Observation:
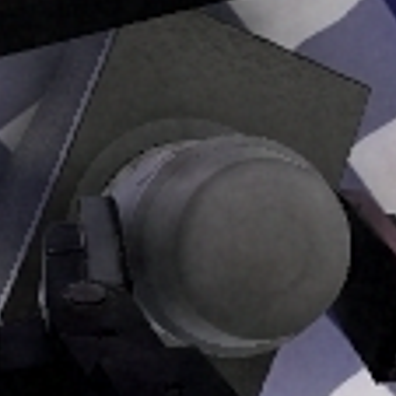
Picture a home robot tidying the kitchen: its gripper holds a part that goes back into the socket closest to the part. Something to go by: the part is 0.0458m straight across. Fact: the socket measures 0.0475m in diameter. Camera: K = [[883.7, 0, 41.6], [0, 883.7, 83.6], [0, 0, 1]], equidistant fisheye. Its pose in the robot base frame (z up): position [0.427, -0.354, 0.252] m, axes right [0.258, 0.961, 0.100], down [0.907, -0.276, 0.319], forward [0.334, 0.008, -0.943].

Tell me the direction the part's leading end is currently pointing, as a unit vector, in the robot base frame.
[0.47, -0.04, -0.88]

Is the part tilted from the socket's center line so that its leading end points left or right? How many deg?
5° right

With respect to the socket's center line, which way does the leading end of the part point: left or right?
right

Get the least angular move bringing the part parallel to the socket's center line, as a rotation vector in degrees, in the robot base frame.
[-4, 3, -2]

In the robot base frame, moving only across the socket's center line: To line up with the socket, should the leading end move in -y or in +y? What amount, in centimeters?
0.2 cm +y

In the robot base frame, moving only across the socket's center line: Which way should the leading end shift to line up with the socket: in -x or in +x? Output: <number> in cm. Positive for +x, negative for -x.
0.1

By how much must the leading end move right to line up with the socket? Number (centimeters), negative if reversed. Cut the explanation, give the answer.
0.2

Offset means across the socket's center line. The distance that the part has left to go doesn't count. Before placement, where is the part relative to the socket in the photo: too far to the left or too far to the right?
It's too far to the left.

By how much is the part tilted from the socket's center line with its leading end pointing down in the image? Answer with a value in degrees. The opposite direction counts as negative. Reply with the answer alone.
1

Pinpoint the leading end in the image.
(190, 240)

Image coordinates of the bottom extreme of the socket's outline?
(185, 333)

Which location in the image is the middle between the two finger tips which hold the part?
(217, 234)

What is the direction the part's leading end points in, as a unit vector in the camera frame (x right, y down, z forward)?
[0.00, 0.15, 0.99]

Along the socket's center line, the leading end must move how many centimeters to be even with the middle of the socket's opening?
Unclear from nearly end-on: about 0.4 to 2.7 cm. A look from the side would settle it.

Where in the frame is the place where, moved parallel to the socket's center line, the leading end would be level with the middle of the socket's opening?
(176, 238)
